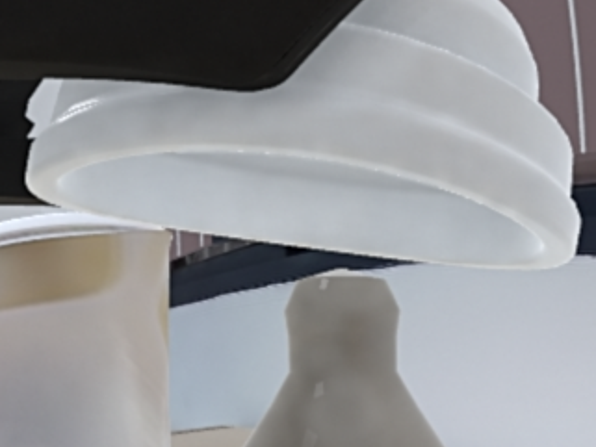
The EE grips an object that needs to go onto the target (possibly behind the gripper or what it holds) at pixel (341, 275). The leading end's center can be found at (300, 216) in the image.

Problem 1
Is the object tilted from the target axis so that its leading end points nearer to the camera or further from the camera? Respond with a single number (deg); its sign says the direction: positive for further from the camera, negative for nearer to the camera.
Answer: +3

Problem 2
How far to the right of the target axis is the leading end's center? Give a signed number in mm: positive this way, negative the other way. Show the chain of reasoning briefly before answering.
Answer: Leading end at (300, 216), target at (341, 275)
Gap along the axis ≈ 5.4 mm
Pushed straight on, it lands at (301, 268)
Its miss has a component of 40.1 px to the left
Scale that way ≈ 10.05 px/mm
Offset = 40.1 / 10.05 = 4.0 mm
So: -4.0

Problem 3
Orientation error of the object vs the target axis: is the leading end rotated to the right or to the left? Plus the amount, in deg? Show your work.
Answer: Leading end at (300, 216)
20 mm back along its center line: (330, 40)
If it were straight, that would be at (296, 42)
The difference has a component of 34.8 px to the right
At about 10.36 px/mm, that's 34.8 / 10.36 = 3.4 mm
Its rear end leans asin(3.4 / 20) = 10° that way, so its leading end points to the left
So: left, 10 deg
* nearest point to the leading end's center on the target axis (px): (340, 226)
